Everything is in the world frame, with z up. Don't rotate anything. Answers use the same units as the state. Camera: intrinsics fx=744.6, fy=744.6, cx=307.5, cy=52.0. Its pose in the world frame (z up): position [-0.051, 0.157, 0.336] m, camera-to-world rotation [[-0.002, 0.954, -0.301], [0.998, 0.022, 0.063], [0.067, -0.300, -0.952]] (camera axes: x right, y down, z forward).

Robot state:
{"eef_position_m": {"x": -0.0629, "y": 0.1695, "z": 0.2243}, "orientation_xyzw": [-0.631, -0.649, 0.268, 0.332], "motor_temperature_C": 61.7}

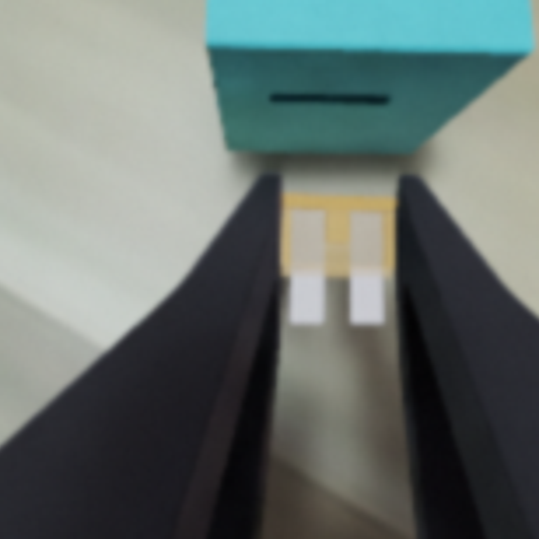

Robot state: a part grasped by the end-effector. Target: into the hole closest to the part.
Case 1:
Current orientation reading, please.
[-0.631, -0.649, 0.268, 0.332]

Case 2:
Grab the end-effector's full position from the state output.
{"x": -0.0629, "y": 0.1695, "z": 0.2243}
